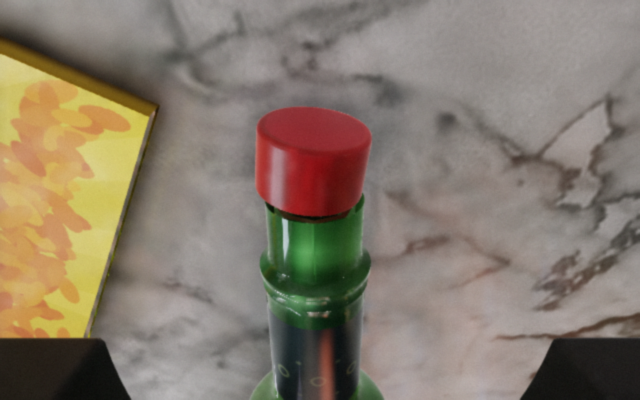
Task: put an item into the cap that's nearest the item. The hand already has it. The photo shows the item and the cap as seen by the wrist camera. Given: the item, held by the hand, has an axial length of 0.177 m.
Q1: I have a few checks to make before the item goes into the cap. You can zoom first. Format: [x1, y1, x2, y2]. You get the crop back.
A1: [140, 20, 520, 400]
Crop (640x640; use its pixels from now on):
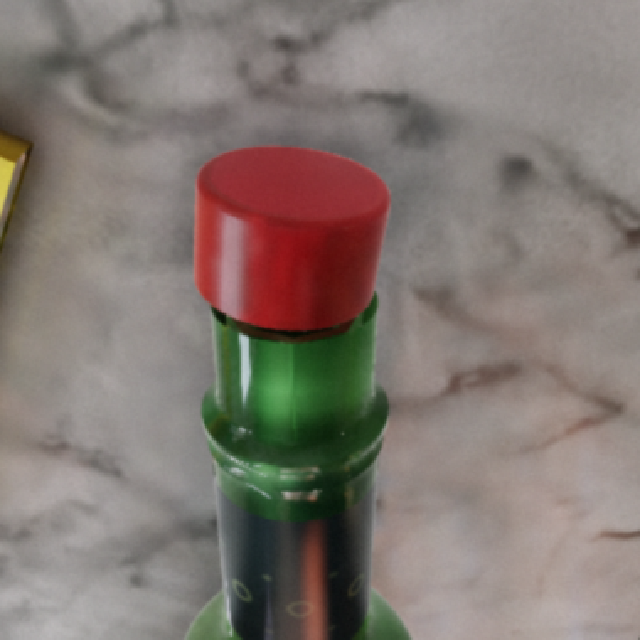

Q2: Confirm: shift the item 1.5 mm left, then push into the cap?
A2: No. Tilt the item's back end 6° left and 4° away from the camera, pivoting on its leading end. Then make that move, and guide it straight in.
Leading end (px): (294, 298)
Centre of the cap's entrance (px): (284, 278)
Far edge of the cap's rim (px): (289, 238)
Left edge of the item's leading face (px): (211, 297)
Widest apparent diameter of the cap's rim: 175 px
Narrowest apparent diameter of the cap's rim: 90 px
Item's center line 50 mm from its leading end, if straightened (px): (266, 539)
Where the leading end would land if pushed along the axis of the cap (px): (296, 278)
